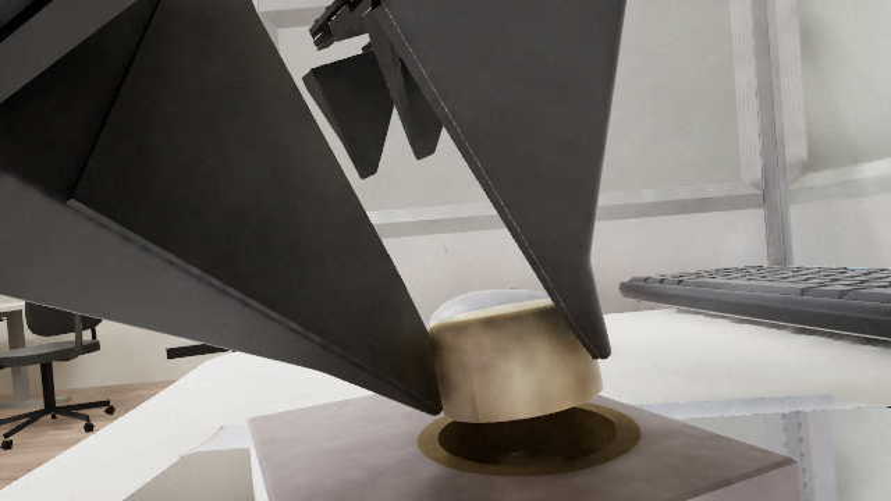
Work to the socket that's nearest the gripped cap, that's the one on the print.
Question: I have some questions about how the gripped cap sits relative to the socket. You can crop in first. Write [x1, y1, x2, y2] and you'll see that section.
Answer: [370, 141, 730, 501]
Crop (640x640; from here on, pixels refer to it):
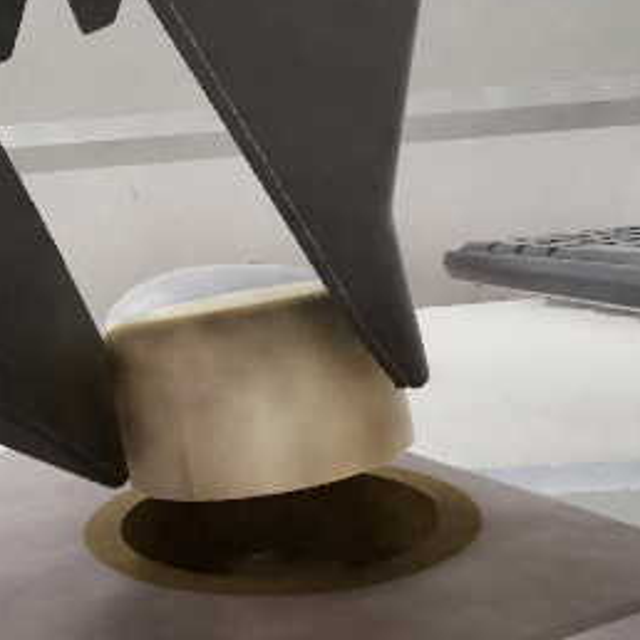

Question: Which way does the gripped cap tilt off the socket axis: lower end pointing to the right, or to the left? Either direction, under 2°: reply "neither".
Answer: right

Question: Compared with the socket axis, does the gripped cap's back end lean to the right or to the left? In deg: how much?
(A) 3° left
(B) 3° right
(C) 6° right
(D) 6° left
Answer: D

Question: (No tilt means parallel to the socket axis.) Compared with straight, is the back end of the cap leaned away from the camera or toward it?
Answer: Away from the camera

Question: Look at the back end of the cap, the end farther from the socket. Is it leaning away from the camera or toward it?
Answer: Away

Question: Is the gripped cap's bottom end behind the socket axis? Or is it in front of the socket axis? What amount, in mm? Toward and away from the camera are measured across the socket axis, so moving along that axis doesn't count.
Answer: in front, 0.6 mm

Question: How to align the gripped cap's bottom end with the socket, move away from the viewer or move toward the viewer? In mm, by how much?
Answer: away, 0.6 mm
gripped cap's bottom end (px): (270, 458)
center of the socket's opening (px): (277, 514)
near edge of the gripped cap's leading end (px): (272, 495)
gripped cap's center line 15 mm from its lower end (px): (243, 317)
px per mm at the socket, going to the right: 9.6
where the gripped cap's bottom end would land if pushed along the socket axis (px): (275, 516)
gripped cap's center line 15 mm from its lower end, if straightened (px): (258, 316)
